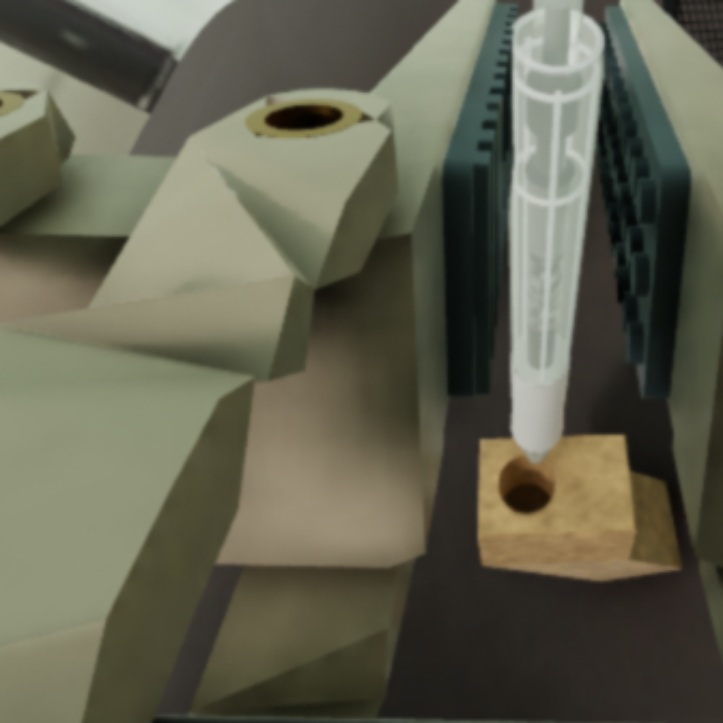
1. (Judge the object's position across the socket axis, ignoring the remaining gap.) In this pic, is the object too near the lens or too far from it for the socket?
Too far
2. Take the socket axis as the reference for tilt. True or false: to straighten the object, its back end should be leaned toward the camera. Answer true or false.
false
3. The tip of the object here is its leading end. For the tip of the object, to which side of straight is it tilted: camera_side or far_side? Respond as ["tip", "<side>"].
["tip", "far_side"]
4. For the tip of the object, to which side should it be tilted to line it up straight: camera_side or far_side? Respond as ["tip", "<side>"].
["tip", "camera_side"]
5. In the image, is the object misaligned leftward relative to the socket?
No
